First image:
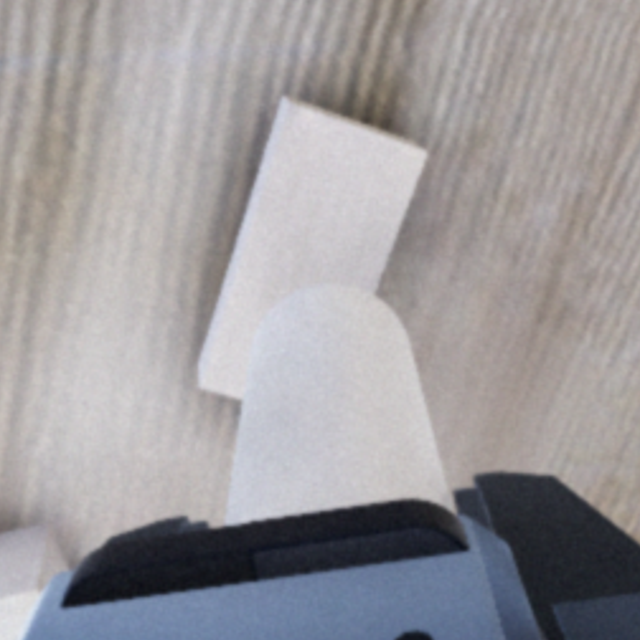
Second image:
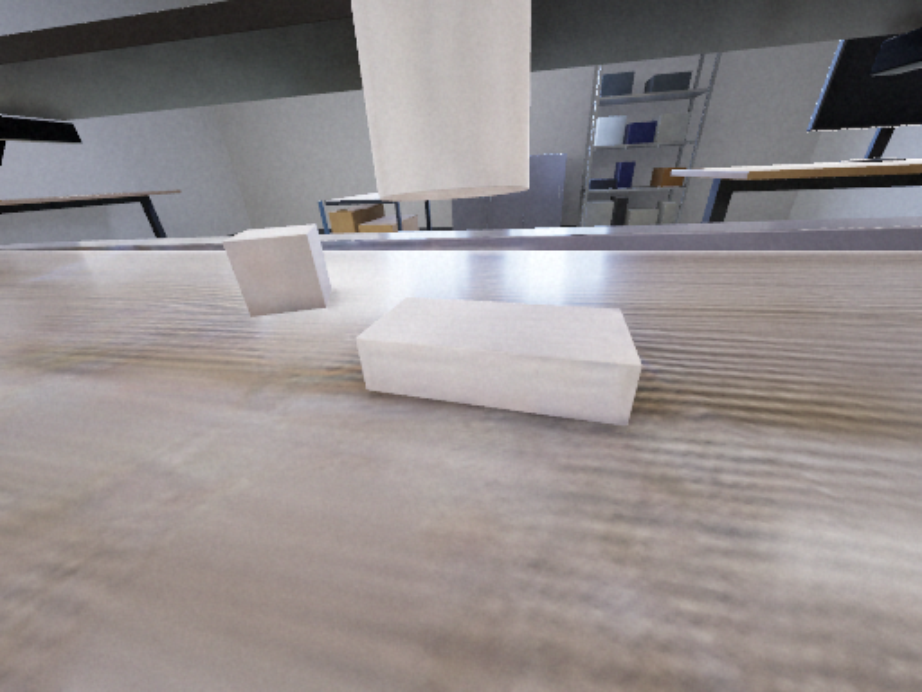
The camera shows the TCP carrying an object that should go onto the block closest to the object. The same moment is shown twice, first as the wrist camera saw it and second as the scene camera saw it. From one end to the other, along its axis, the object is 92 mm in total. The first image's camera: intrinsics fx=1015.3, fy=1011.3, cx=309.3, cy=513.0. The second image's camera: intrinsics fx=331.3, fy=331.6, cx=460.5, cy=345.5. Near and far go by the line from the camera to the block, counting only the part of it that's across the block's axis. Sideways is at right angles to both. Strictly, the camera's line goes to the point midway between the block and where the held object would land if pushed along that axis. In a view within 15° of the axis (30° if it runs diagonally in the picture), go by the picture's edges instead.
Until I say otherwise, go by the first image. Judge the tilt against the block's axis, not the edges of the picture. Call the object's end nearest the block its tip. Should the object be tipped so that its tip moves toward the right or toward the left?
Its tip should move toward the left.
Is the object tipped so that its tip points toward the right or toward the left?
Its tip points toward the right.
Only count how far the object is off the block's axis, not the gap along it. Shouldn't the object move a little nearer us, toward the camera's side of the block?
Yes
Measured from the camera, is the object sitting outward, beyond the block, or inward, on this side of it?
Outward
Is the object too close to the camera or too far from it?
Too far
